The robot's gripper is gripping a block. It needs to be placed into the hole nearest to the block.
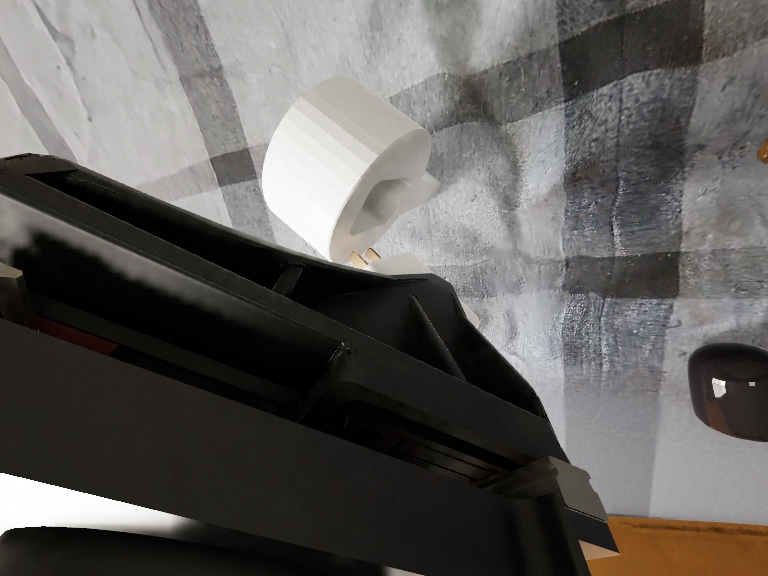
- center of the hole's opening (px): [382, 205]
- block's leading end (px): [359, 252]
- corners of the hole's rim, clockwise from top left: [375, 180], [415, 177], [387, 222], [345, 238]
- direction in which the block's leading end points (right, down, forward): [-0.66, -0.71, 0.25]
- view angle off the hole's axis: 72 degrees
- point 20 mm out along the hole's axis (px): [414, 231]
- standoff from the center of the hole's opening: 4.9 mm
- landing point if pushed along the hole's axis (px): [352, 246]

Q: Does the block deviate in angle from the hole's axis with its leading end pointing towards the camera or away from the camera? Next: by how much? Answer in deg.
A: away, 7 degrees

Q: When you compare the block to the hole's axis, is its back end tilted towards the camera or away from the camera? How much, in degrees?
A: towards, 7 degrees

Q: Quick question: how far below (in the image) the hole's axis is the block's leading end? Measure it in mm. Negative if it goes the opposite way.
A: +24.5

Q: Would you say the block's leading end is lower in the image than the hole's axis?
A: yes

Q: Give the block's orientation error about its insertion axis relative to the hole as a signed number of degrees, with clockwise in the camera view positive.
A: 2°

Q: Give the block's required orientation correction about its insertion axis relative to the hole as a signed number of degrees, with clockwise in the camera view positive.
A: -2°

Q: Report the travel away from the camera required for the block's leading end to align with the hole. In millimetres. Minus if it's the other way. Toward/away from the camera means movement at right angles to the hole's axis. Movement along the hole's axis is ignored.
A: -1.7

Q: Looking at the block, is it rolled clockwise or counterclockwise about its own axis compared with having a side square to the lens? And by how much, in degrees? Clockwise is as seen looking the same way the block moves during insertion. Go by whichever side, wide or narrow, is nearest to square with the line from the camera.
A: counterclockwise, 32 degrees
